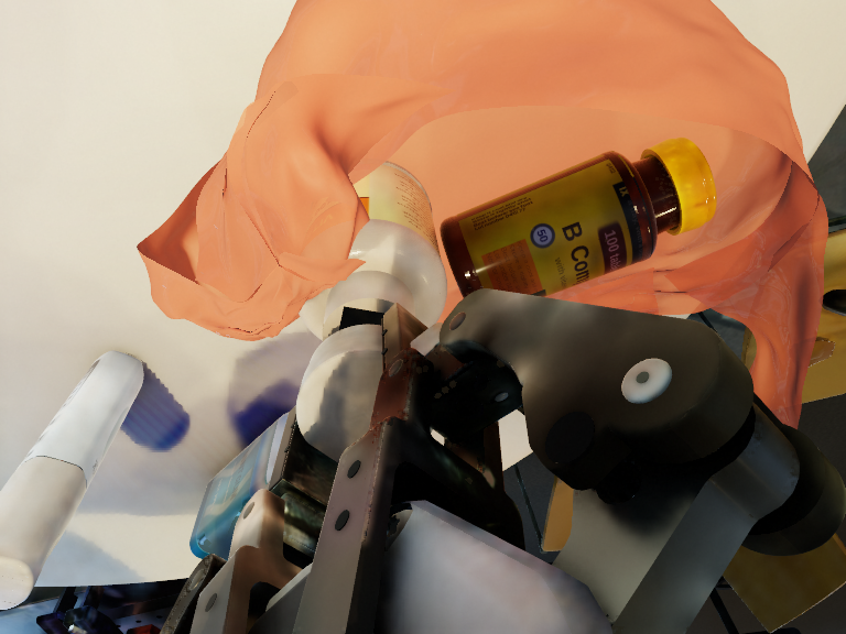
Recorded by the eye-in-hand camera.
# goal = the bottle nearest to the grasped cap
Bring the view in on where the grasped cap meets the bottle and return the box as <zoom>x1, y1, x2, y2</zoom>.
<zoom>280, 250, 500, 470</zoom>
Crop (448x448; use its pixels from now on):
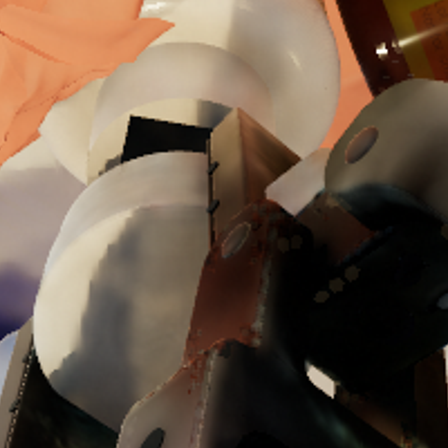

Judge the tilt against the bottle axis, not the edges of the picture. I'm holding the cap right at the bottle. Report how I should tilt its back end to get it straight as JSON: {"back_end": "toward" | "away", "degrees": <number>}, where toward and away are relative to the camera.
{"back_end": "away", "degrees": 15}

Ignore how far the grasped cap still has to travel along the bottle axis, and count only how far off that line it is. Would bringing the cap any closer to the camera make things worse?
No

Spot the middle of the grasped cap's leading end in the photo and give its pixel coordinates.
[180, 265]

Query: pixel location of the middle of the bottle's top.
[184, 178]

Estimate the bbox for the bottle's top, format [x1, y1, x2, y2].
[86, 98, 281, 249]

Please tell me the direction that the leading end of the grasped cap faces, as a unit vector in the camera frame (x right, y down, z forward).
[-0.09, -0.38, 0.92]

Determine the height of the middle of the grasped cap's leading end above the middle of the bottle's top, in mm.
12.4

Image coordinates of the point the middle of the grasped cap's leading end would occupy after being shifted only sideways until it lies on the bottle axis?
[183, 230]

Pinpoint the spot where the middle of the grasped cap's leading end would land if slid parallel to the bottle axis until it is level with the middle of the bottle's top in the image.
[182, 212]

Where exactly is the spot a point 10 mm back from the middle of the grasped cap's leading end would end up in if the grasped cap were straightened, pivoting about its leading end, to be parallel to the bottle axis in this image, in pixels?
[179, 312]
